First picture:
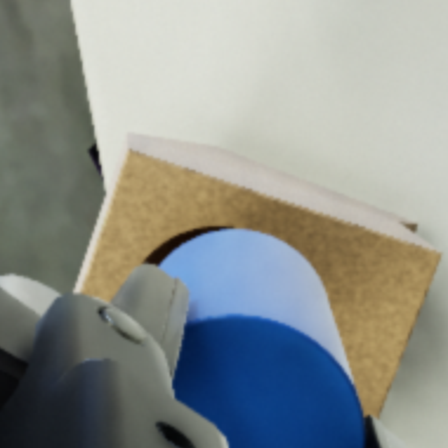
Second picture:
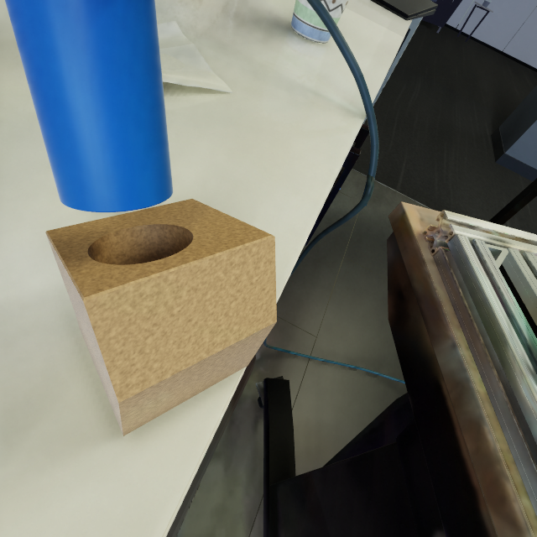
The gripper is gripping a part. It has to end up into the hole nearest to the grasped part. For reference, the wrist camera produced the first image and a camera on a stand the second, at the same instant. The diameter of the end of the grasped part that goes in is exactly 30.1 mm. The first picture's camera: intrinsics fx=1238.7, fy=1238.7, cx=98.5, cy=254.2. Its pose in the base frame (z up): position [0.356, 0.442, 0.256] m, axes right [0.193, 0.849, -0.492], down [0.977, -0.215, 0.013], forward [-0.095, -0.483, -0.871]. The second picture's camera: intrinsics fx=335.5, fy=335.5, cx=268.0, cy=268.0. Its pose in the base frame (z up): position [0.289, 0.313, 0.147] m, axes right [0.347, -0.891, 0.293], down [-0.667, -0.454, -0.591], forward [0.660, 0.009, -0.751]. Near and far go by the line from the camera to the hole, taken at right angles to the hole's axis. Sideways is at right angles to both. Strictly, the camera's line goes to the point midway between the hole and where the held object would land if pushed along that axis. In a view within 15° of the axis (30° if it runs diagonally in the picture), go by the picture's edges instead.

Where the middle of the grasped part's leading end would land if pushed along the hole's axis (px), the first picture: (226, 299)
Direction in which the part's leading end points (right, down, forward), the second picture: [-0.05, 0.86, 0.51]
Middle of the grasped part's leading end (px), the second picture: (119, 194)
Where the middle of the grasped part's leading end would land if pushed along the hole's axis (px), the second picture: (131, 243)
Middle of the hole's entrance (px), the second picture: (142, 241)
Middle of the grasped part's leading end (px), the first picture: (234, 320)
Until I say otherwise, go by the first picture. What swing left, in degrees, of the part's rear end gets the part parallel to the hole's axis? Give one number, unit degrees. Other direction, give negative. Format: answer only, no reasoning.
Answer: -5
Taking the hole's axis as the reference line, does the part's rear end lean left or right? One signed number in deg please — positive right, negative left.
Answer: -5
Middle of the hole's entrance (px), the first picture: (215, 315)
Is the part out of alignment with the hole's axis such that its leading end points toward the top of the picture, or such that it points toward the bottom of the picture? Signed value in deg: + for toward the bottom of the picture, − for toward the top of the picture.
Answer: -1
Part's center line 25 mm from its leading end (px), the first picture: (235, 363)
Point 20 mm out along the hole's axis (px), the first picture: (225, 344)
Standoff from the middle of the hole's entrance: 1.6 cm
